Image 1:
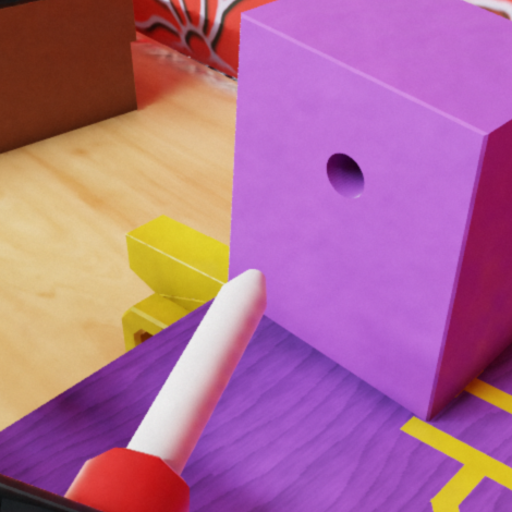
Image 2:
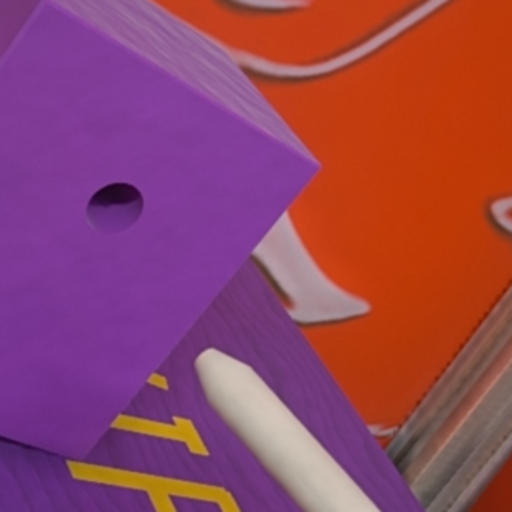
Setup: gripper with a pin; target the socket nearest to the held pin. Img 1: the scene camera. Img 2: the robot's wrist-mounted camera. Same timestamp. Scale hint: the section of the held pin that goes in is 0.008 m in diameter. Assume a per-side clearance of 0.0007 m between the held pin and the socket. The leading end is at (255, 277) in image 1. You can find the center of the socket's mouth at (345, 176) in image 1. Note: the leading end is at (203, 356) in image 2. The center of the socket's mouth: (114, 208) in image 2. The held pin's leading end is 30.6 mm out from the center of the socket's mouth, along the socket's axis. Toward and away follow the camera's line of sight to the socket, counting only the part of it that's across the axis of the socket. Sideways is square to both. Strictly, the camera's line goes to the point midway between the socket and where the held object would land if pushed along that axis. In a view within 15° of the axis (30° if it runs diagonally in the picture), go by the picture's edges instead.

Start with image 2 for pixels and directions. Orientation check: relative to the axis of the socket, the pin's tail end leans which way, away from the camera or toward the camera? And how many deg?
away, 23°

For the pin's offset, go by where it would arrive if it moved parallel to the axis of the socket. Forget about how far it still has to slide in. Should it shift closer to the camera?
Yes

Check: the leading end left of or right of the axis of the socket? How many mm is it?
right, 0.1 mm

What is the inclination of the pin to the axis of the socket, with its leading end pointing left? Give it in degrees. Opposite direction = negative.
10

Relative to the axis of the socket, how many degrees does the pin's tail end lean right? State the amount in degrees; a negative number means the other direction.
10
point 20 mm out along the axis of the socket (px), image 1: (272, 218)
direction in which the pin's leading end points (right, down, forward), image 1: [0.18, -0.51, 0.84]
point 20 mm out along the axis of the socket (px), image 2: (158, 281)
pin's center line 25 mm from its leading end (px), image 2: (315, 482)
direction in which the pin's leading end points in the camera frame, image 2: [-0.63, -0.70, 0.34]
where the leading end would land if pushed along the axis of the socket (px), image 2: (134, 239)
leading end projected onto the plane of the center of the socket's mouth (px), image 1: (370, 204)
